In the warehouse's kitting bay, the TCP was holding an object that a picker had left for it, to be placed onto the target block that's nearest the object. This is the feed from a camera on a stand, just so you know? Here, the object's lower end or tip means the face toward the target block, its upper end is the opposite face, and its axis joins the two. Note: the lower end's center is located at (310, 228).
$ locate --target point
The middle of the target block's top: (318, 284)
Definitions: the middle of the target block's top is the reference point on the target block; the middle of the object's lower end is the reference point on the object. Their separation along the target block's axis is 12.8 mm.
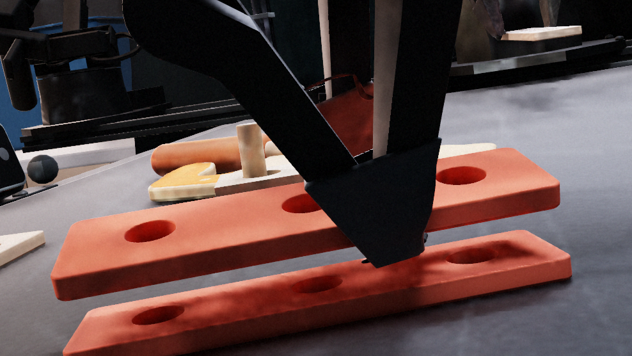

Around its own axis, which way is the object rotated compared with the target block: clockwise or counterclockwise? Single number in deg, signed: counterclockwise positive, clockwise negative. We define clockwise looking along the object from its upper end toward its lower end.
1

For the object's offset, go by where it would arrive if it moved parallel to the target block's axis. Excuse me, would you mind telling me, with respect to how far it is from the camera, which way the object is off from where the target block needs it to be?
Too far from the camera

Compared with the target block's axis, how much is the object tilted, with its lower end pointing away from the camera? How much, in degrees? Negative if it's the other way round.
11

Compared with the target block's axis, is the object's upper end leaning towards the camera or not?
yes

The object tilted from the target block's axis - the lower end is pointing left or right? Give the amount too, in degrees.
1 degree left

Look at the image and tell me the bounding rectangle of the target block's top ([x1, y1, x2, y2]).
[58, 227, 576, 355]

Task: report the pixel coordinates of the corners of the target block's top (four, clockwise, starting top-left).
(87, 308), (523, 227), (576, 256), (58, 355)

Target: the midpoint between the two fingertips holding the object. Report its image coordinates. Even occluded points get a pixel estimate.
(389, 219)

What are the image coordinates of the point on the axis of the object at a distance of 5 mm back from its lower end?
(307, 207)

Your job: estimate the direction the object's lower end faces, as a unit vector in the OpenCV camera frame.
[0.12, 0.93, 0.34]

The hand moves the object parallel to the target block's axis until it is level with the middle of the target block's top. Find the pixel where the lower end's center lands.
(319, 281)
